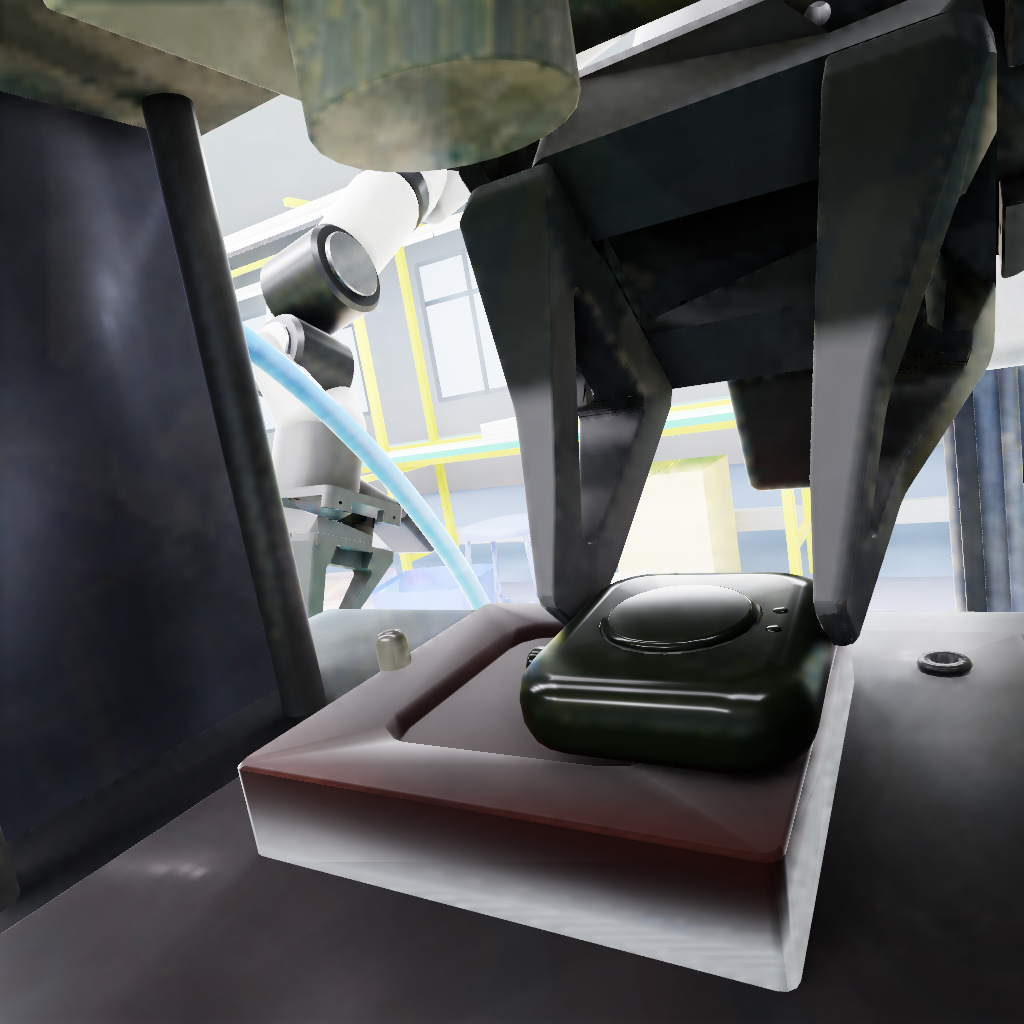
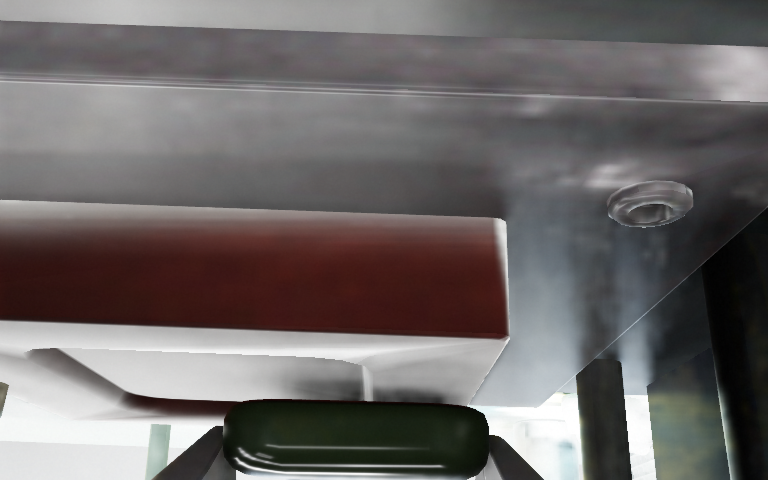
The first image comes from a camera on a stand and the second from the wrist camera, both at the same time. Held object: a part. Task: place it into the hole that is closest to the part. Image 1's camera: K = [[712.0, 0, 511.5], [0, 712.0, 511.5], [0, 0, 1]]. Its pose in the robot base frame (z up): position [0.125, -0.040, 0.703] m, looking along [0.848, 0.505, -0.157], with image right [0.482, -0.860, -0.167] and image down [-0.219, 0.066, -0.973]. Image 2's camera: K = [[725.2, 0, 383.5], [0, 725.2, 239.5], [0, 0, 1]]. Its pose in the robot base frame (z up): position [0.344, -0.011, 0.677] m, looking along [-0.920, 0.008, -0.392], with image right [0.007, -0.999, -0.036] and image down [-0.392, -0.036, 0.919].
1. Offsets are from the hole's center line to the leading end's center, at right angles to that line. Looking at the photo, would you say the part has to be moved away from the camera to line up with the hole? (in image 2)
No

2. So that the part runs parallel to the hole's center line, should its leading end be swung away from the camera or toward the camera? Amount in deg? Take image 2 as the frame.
Away, 4.0°

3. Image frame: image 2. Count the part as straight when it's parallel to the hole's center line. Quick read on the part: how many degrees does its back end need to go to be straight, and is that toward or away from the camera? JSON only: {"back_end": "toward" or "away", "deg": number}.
{"back_end": "toward", "deg": 4.0}

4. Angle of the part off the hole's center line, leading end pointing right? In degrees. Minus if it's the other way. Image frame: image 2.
-1.1
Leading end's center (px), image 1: (688, 681)
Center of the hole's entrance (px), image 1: (569, 675)
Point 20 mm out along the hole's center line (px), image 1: (551, 561)
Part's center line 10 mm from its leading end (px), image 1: (678, 619)
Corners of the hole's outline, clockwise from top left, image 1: (362, 736), (520, 620), (745, 623), (659, 773)
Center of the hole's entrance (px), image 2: (224, 392)
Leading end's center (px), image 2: (359, 415)
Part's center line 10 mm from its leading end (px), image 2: (357, 478)
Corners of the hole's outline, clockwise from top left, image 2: (0, 345), (371, 359), (373, 423), (128, 414)
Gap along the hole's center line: 2.1 mm
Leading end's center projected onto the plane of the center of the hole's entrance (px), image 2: (360, 402)
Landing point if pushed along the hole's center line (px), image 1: (690, 694)
